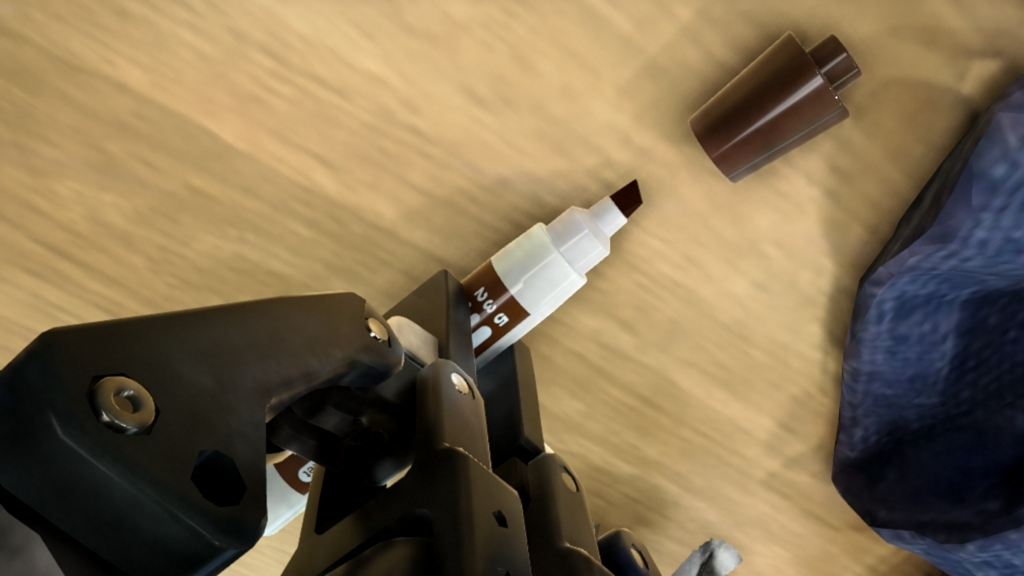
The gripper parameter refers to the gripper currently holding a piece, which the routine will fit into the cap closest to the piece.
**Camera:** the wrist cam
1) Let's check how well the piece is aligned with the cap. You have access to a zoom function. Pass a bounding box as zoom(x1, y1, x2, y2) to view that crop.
zoom(520, 50, 770, 300)
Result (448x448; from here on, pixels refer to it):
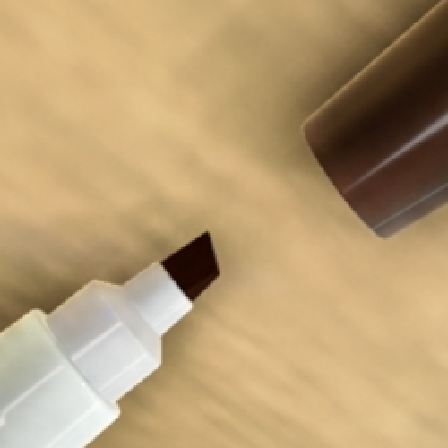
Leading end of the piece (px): (218,243)
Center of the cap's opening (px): (343,182)
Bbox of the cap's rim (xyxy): [304, 129, 382, 235]
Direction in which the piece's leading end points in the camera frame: [0.77, -0.61, -0.19]
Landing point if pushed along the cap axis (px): (331,160)
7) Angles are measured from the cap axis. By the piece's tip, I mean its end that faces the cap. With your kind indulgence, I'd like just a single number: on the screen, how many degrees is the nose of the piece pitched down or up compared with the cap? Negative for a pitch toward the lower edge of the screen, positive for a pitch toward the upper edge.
+3°
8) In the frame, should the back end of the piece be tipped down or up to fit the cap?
up
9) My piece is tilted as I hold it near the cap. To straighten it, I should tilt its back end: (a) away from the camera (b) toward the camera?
a
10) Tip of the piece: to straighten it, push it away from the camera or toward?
Toward
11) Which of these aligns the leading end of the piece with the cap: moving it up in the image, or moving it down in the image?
Down
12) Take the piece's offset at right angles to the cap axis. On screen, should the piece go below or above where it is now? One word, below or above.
below
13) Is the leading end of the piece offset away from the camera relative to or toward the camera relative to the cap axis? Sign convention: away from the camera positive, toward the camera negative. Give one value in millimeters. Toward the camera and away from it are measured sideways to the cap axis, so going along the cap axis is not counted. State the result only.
2
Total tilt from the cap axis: 14°
